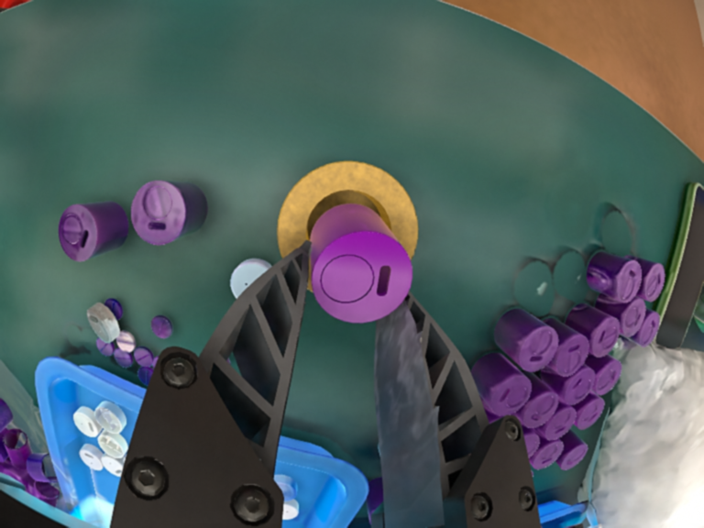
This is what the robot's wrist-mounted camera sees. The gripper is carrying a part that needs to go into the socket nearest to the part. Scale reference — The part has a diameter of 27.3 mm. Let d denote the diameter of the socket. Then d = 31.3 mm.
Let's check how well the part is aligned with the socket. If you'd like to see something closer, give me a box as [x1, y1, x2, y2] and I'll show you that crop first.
[300, 160, 460, 320]
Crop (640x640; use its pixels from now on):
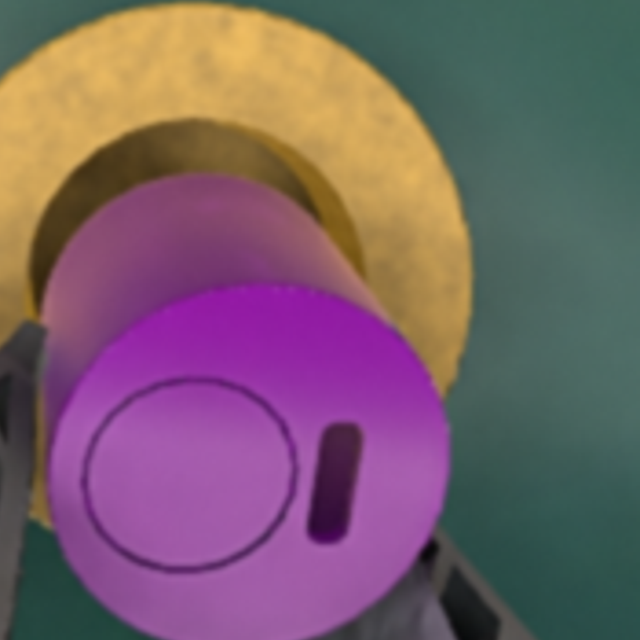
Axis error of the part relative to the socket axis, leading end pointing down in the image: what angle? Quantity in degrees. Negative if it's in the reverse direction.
-11
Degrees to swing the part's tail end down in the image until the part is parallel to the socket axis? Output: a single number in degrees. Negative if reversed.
-11
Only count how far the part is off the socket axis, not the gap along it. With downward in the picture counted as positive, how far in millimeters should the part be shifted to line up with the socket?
-2.2 mm
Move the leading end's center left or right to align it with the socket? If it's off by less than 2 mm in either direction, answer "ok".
ok
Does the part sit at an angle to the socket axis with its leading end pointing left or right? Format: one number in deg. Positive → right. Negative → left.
-2
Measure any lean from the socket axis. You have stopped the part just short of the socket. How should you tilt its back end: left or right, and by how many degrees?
Left, 2°
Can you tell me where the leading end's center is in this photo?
(198, 325)
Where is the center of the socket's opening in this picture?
(197, 292)
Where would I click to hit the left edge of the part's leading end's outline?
(40, 330)
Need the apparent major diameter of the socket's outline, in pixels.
345 px
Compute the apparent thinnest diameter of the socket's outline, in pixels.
337 px
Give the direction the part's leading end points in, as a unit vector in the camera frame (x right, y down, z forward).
[-0.13, -0.40, 0.91]
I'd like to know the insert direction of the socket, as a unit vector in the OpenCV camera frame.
[-0.10, -0.22, 0.97]
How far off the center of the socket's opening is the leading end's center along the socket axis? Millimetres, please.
Unclear from nearly end-on: probably 0 to 11 mm. A look from the side would help.
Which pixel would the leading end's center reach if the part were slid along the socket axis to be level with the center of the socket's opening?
(192, 316)
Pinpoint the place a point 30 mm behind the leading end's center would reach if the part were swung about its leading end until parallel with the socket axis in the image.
(241, 395)
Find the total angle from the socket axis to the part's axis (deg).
11°
